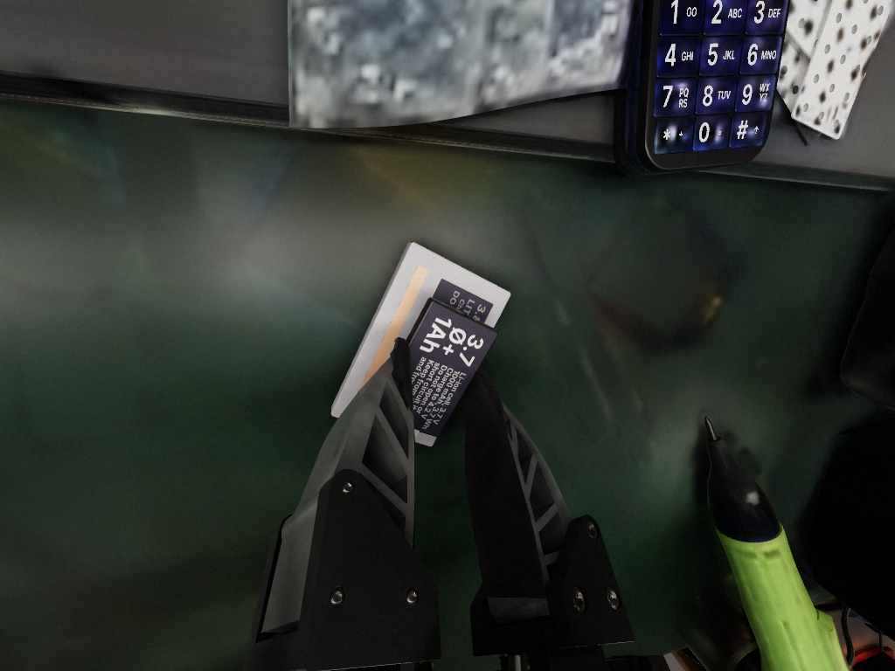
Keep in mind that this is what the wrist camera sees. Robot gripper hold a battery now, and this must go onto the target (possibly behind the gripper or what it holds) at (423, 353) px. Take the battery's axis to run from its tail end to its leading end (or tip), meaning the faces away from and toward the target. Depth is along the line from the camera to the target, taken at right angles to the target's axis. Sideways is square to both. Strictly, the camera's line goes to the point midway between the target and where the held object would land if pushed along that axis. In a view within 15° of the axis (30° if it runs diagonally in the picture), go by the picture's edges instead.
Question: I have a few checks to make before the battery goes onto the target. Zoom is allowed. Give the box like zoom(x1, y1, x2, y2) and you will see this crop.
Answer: zoom(190, 150, 610, 570)
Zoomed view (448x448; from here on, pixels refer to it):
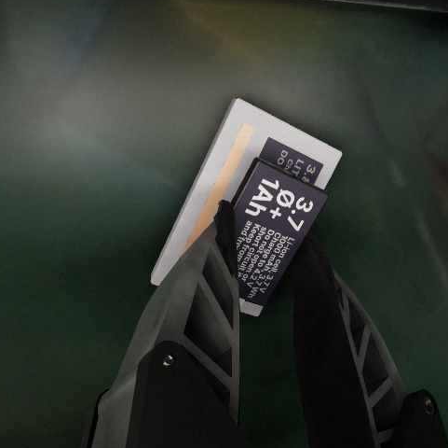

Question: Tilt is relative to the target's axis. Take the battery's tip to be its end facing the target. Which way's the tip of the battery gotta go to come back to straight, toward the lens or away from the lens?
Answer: Away

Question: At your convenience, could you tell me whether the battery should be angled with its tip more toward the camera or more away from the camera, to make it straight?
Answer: Away

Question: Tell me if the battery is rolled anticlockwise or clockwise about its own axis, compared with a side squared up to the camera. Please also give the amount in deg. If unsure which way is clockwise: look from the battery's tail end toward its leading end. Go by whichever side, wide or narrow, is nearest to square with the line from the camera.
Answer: 31° anticlockwise

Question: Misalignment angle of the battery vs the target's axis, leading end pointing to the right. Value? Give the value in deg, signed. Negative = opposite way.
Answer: -1

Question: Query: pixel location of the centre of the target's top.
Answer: (248, 217)

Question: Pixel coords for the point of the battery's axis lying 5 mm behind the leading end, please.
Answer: (262, 239)

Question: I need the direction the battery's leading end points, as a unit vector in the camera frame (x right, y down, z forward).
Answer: [-0.33, -0.35, 0.88]

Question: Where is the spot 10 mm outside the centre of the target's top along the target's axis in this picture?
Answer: (253, 225)

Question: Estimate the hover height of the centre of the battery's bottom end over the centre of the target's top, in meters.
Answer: 0.019

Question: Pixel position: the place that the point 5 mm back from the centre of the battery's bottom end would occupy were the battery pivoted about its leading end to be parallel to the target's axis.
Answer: (261, 238)

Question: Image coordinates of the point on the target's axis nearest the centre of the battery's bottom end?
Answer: (258, 233)

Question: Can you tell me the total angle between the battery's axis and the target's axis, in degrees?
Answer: 7
